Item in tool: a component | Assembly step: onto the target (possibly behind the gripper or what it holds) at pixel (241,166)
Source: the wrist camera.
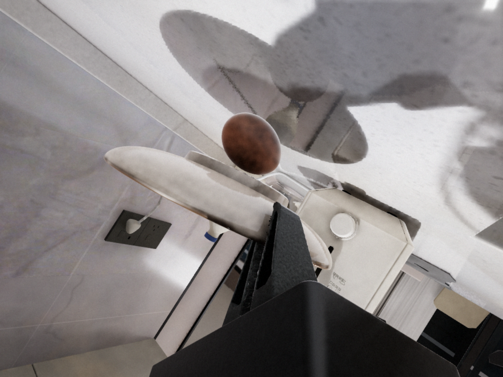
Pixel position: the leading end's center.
[240, 176]
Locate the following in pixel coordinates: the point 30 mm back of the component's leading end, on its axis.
[223, 210]
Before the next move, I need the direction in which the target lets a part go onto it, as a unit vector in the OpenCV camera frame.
[0.54, -0.84, 0.02]
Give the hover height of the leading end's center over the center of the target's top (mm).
7.3 mm
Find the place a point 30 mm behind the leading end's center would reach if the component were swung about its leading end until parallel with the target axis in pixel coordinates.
[219, 208]
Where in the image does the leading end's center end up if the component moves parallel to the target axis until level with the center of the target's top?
[245, 169]
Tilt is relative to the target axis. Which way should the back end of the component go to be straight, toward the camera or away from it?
Away from the camera, by 3°.
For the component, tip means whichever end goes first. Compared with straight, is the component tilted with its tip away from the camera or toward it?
It's tilted with its tip away from the camera.
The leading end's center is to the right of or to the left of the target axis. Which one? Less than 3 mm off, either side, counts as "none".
Right
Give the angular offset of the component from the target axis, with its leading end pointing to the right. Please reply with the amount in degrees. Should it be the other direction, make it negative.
-6
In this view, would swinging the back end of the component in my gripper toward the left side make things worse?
No
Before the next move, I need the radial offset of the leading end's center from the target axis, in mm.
5.8 mm
